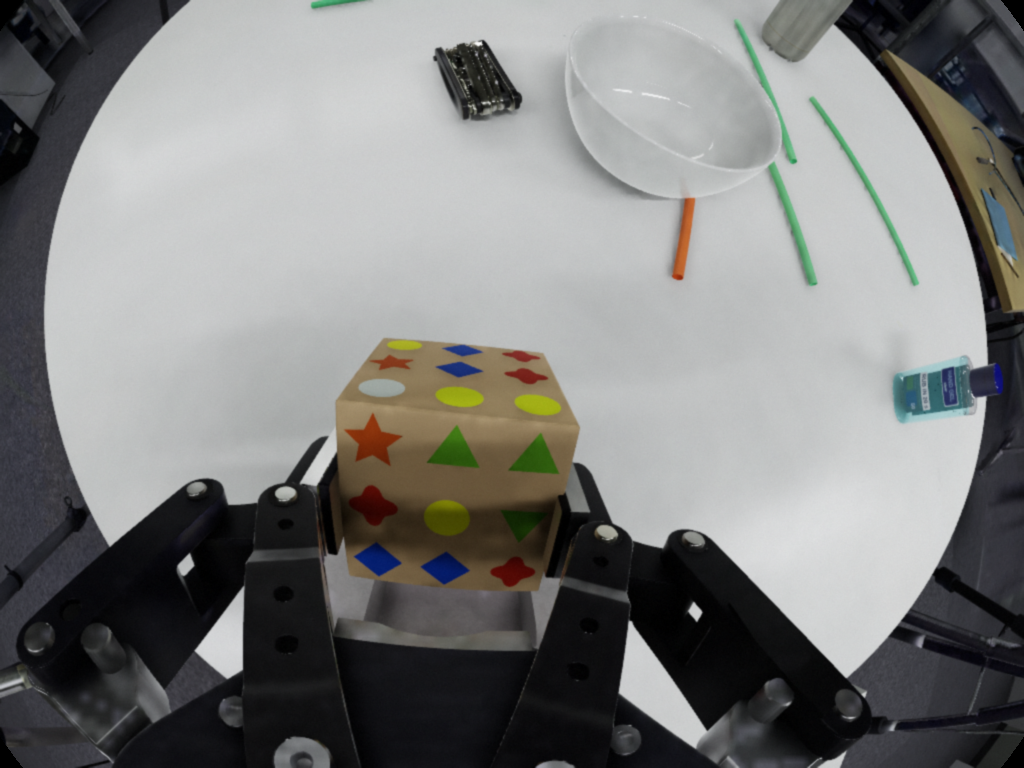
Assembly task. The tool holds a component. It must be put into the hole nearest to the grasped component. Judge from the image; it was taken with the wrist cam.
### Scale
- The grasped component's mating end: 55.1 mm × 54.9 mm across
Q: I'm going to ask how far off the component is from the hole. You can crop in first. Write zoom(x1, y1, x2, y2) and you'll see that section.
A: zoom(270, 348, 690, 768)
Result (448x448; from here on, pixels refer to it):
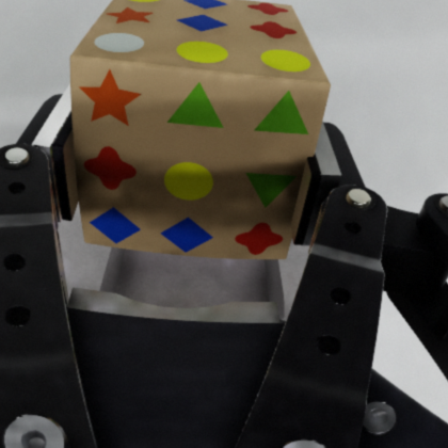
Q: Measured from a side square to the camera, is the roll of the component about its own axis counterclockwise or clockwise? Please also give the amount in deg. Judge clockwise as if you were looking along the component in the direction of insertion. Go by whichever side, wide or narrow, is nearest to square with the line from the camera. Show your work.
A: Across its leading end, its midline runs from [104, 185] to [278, 197]
Square to the camera, that would run from [104, 186] to [278, 196]
So it's rolled about 1° clockwise
Final answer: 1° clockwise
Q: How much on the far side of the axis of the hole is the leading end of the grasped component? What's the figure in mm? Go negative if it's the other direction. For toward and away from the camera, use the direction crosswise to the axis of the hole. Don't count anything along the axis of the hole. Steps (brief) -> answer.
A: Leading end at [191, 193], hole at [194, 253]
Gap along the axis ≈ 25.7 mm
Pushed straight in, it lands at [188, 253]
Its miss has a component of 0.6 px to the near side
Scale that way ≈ 1.98 px/mm
Offset = 0.6 / 1.98 = 0.3 mm
Final answer: -0.3
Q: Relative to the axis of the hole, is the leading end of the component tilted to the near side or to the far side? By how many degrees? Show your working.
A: Leading end at [191, 193]
50 mm back along its center line: [199, 40]
If it were straight, that would be at [202, 35]
The difference has a component of 4.8 px to the near side
At about 1.08 px/mm, that's 4.8 / 1.08 = 4.4 mm
Its rear end leans asin(4.4 / 50) = 5° that way, so its leading end points to the far side
Final answer: 5° to the far side
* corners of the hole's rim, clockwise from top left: [126, 197], [270, 209], [288, 320], [95, 306]
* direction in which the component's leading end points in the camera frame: [-0.11, 0.93, 0.35]
